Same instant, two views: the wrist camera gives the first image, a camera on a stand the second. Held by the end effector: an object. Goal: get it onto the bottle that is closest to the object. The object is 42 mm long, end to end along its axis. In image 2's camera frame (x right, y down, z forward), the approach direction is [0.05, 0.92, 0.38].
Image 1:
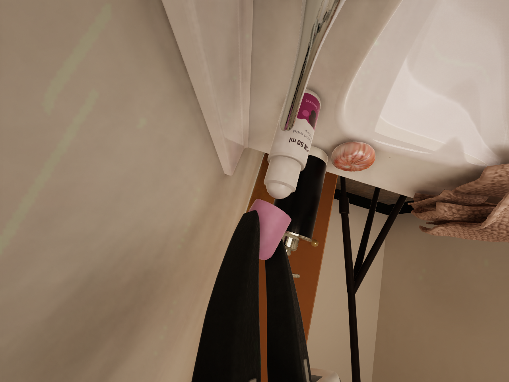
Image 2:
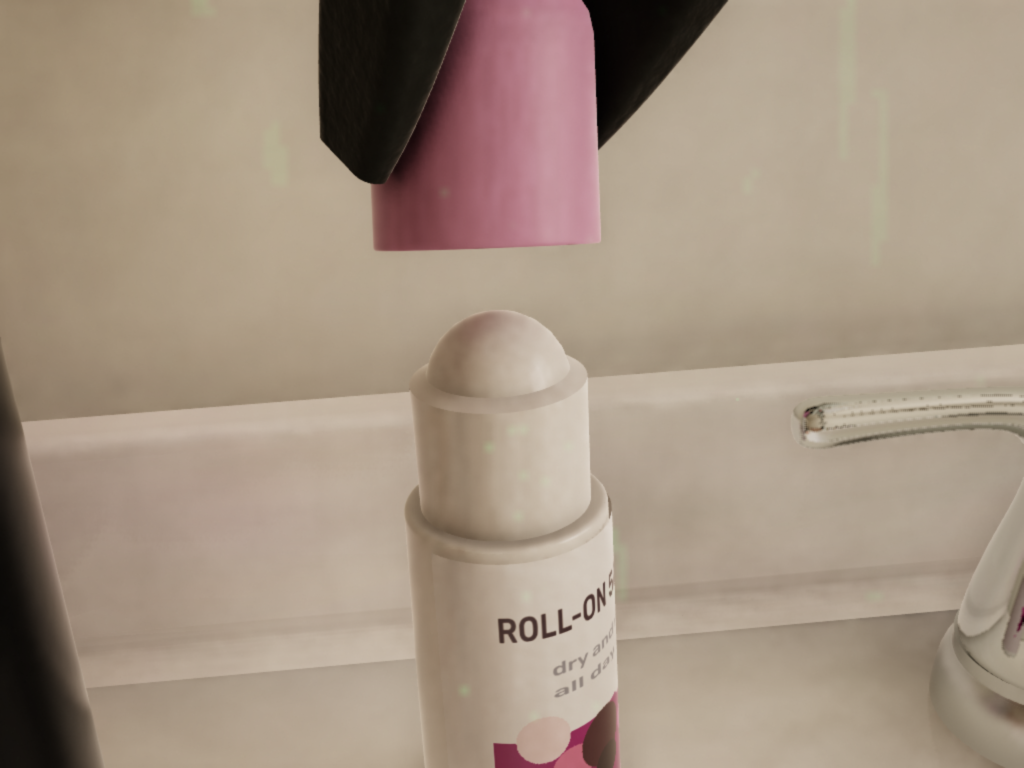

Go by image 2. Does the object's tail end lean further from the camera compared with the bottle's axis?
Yes
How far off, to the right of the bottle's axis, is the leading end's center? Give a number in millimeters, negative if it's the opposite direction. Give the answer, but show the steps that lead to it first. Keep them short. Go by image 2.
Leading end at (487, 246), bottle at (494, 314)
Gap along the axis ≈ 11.7 mm
Pushed straight on, it lands at (491, 315)
Its miss has a component of 2.5 px to the left
Scale that way ≈ 6.01 px/mm
Offset = 2.5 / 6.01 = 0.4 mm
Answer: -0.4
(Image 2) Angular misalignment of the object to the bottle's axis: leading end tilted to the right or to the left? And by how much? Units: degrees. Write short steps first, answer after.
Leading end at (487, 246)
30 mm back along its center line: (479, 56)
If it were straight, that would be at (475, 54)
The difference has a component of 4.4 px to the right
At about 6.45 px/mm, that's 4.4 / 6.45 = 0.7 mm
Its tail end leans asin(0.7 / 30) = 1° that way, so its leading end points to the left
Answer: Left, 1°
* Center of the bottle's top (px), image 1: (276, 197)
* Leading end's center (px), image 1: (272, 210)
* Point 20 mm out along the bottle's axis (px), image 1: (270, 219)
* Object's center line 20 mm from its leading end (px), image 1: (261, 229)
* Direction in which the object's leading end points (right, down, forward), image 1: [0.51, -0.82, 0.26]
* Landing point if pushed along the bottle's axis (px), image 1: (276, 198)
